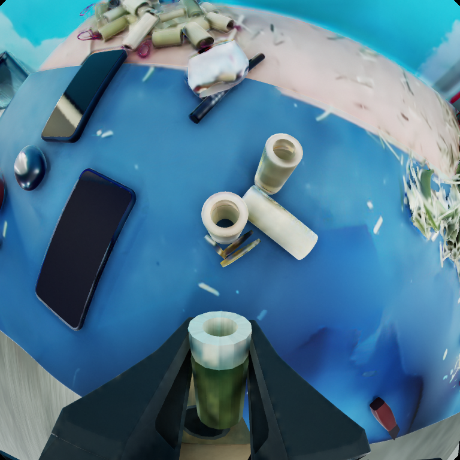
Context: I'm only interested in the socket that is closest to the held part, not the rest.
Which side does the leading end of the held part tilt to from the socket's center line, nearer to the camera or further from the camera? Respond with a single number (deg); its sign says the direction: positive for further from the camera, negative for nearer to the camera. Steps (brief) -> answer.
If it were straight, the held part would be seen about 51° from end-on
It's seen about 34° from end-on
Its back end leans 51 - 34 = 17° nearer to the camera, so its leading end points further from the camera
So: 17
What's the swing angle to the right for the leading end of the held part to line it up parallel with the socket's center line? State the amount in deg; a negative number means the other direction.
-11
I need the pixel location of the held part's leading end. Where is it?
(220, 411)
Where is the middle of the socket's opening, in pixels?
(203, 421)
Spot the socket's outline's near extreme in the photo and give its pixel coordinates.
(198, 435)
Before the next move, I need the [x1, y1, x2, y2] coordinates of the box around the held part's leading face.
[197, 396, 242, 429]
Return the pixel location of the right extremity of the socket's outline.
(226, 427)
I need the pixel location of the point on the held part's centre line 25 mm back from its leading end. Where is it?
(219, 386)
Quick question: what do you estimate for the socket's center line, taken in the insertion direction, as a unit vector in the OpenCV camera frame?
[-0.25, 0.96, -0.13]
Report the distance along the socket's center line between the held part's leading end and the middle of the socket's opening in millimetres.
10.4 mm
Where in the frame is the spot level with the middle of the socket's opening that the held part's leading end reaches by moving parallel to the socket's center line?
(216, 423)
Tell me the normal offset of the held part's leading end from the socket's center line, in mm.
7.3
